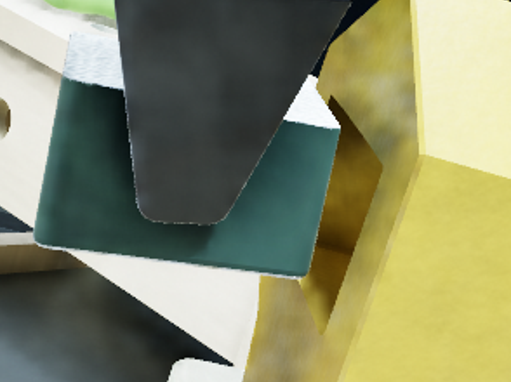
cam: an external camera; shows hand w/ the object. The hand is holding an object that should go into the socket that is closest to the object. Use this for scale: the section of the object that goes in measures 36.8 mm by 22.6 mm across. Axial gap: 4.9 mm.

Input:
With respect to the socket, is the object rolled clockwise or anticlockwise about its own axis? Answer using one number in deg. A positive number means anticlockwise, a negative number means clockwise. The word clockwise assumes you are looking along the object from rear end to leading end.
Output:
2

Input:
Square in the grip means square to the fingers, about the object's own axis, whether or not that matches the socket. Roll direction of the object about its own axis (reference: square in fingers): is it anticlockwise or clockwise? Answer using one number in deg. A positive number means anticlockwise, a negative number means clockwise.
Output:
1

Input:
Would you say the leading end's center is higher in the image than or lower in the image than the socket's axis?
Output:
higher

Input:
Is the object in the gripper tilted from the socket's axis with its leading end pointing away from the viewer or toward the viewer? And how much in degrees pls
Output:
toward, 3°

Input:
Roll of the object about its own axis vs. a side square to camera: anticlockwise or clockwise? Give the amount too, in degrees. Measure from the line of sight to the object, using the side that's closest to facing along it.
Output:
clockwise, 14°

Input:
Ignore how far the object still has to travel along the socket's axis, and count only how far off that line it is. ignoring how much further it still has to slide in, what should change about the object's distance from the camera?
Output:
make it farther

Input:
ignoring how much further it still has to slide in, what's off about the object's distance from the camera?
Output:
it's too close

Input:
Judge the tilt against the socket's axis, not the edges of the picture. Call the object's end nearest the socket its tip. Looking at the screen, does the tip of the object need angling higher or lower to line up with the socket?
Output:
Lower

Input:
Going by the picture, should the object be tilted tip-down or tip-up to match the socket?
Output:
tip-down

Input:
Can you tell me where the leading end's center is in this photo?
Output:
(309,170)

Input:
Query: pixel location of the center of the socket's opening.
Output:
(327,205)

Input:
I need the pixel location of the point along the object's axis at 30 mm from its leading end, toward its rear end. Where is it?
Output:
(103,137)

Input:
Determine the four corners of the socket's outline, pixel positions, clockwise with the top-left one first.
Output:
(331,91), (384,166), (321,340), (281,236)

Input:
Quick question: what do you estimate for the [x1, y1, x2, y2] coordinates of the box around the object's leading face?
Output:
[279, 75, 346, 283]

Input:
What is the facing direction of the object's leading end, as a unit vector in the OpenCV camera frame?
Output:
[0.95, 0.18, 0.27]

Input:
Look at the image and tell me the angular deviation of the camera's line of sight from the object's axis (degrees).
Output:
79°

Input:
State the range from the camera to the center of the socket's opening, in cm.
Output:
19.5 cm

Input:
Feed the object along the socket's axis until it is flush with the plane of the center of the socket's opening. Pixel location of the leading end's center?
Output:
(340,179)

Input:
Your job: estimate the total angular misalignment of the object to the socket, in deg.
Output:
7°
